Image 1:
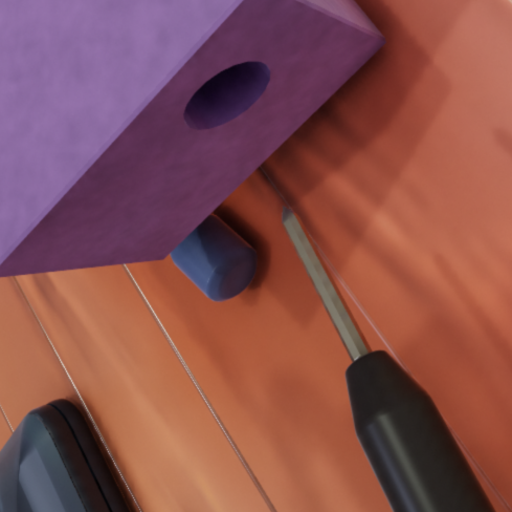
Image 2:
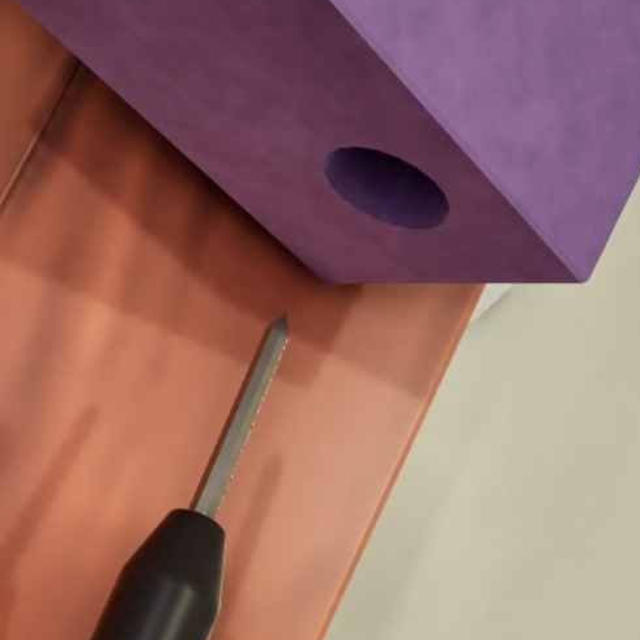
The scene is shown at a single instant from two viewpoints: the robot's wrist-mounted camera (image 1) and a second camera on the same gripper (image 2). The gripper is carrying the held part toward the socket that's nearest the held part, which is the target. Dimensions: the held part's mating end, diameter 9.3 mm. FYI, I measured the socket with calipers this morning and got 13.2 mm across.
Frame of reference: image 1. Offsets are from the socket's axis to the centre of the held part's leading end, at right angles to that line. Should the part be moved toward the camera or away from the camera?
toward the camera
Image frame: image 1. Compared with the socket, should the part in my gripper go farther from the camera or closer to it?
It should go closer to the camera.
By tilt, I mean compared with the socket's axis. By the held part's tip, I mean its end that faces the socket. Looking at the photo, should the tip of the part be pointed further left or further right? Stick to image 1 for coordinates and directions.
It should be pointed further left.
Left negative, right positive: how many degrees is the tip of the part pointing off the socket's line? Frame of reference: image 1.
5.9°
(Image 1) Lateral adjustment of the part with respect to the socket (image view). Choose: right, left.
Right
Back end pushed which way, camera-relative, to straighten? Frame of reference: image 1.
Away from the camera.
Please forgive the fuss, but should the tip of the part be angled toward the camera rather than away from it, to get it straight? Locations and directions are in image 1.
Yes
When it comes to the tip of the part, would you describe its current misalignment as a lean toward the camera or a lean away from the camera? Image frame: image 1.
Away
